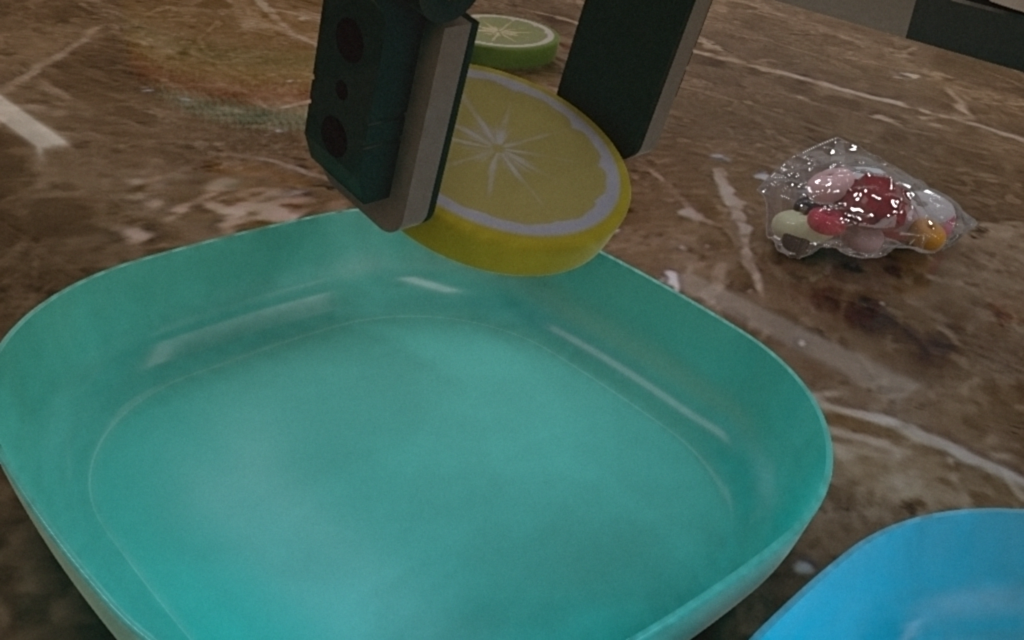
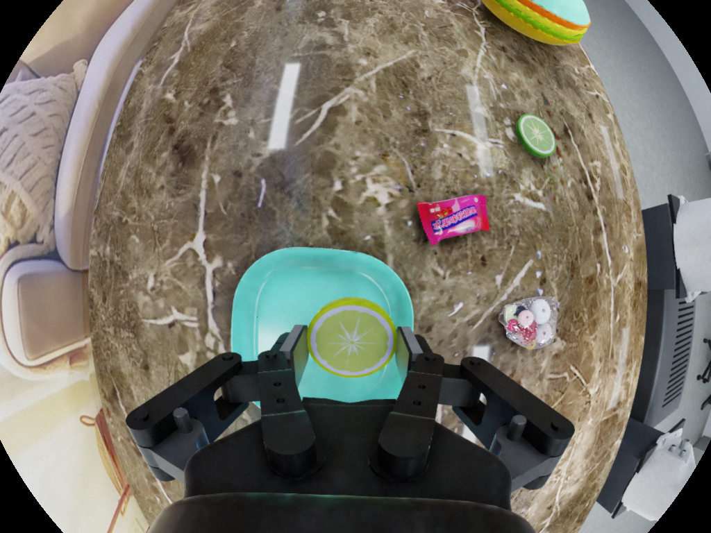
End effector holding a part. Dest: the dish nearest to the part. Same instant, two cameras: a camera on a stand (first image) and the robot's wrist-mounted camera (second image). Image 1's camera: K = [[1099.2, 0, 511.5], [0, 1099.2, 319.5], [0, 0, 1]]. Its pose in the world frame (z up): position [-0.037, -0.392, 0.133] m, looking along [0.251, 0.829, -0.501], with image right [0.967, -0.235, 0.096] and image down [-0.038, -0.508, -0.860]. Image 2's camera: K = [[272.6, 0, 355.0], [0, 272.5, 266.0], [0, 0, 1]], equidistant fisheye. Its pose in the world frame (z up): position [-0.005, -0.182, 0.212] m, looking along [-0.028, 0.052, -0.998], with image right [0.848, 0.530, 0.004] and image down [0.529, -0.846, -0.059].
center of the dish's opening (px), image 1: (418, 380)
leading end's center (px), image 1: (484, 182)
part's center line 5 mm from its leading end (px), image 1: (493, 161)
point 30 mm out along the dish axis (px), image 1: (427, 227)
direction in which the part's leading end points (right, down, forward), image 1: [-0.31, 0.68, 0.66]
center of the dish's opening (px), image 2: (317, 343)
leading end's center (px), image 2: (352, 335)
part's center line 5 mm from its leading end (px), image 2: (352, 340)
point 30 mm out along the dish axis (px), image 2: (311, 354)
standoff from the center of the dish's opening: 28.1 mm
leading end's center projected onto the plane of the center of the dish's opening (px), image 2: (352, 327)
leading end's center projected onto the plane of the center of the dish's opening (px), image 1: (473, 313)
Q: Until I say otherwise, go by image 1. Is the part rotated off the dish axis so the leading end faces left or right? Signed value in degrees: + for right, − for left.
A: -13
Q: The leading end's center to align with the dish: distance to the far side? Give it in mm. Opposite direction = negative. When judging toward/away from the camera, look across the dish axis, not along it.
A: -25.2
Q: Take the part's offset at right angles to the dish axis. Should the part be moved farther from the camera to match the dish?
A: No
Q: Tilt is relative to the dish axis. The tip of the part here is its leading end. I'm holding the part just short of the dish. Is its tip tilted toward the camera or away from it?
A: Away from the camera.
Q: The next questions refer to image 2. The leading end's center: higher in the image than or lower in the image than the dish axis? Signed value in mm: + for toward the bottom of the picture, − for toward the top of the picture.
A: -11.2
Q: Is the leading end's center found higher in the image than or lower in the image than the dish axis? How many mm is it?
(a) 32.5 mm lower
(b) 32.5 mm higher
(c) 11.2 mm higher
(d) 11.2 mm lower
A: c
